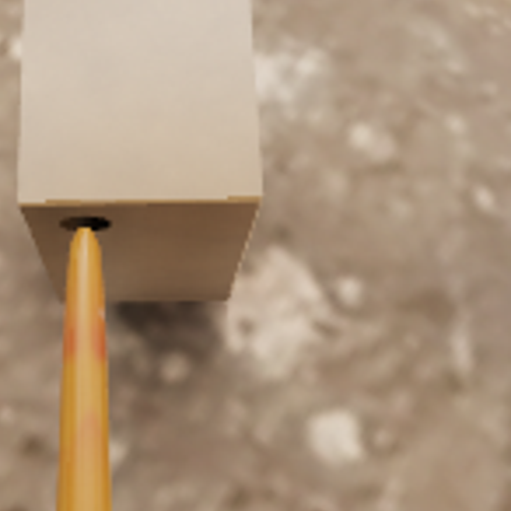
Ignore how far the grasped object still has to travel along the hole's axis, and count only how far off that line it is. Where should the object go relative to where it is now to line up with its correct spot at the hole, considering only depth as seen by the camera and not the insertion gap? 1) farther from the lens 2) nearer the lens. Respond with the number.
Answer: 1
